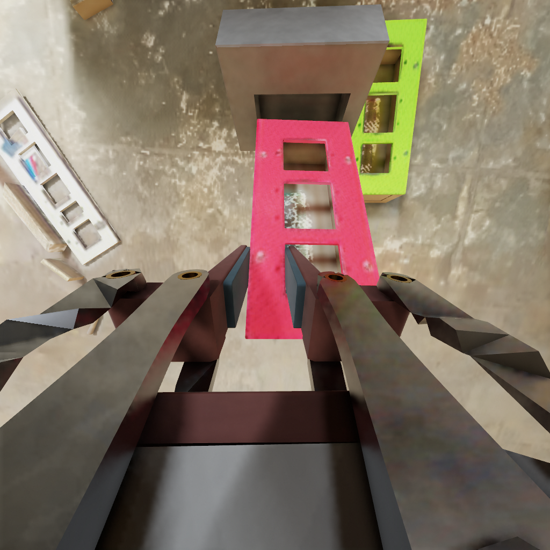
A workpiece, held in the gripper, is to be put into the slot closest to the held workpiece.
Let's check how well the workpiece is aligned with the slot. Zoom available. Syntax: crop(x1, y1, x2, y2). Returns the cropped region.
crop(200, 50, 440, 290)
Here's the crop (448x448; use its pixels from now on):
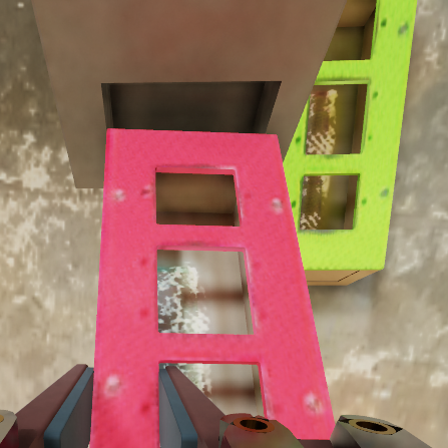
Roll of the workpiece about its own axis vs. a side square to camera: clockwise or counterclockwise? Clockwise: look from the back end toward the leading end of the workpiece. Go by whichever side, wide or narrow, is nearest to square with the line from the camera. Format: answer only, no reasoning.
Clockwise
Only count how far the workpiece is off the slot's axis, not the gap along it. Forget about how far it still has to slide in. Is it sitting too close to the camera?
No
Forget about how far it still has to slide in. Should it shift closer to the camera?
Yes
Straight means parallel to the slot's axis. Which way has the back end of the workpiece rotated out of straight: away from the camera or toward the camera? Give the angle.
Toward the camera, 2.4°
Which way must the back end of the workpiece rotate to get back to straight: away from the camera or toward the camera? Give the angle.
Away from the camera, 2.4°
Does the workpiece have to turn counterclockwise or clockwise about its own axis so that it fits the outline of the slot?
Counterclockwise
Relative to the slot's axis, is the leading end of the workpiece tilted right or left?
Left
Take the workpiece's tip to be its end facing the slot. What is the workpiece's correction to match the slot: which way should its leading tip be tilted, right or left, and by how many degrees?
Right, 2.4 degrees
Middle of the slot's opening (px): [185, 133]
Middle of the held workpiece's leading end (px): [185, 175]
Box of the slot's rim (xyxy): [100, 80, 281, 174]
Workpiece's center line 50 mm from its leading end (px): [189, 248]
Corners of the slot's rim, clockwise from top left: [100, 83], [281, 80], [252, 174], [111, 174]
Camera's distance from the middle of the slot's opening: 22.0 cm
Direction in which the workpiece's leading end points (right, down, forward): [0.00, -0.95, 0.30]
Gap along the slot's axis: 18 mm
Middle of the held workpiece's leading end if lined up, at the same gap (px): [185, 158]
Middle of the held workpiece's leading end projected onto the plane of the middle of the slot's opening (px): [185, 151]
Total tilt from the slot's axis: 3.4 degrees
